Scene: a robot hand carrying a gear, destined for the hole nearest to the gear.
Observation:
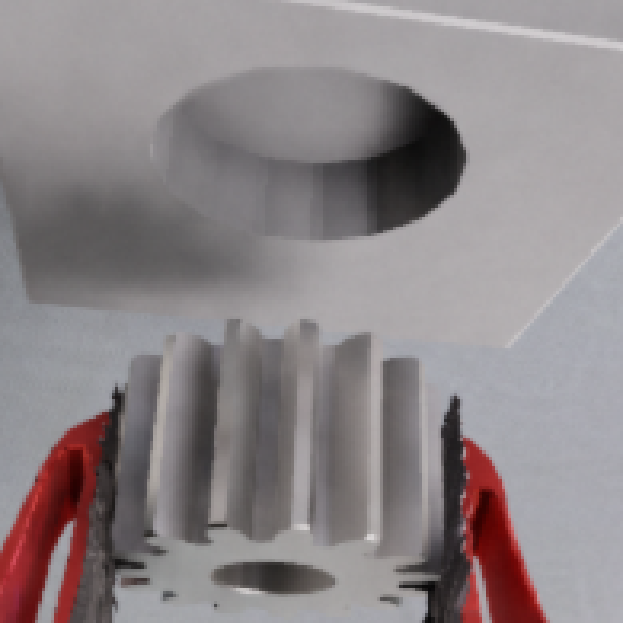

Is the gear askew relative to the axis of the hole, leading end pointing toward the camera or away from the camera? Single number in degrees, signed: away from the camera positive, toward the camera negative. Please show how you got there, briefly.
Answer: If it were straight, the gear would be seen about 70° from end-on
It's seen about 65° from end-on
Its back end leans 70 - 65 = 5° toward the camera, so its leading end points away from the camera
Final answer: 5

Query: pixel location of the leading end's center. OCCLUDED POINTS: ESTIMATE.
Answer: (282, 393)

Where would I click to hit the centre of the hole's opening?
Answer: (308, 165)

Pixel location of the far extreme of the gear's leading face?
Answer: (280, 451)

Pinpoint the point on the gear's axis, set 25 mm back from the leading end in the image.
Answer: (273, 575)

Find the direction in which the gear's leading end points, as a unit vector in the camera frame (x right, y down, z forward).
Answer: [0.03, -0.88, 0.47]

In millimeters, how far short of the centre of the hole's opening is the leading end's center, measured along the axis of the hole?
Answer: 34.7 mm

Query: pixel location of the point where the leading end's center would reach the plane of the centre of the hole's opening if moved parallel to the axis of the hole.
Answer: (292, 174)

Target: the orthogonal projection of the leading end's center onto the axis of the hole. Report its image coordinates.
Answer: (299, 387)

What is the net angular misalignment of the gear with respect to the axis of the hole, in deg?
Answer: 5 degrees
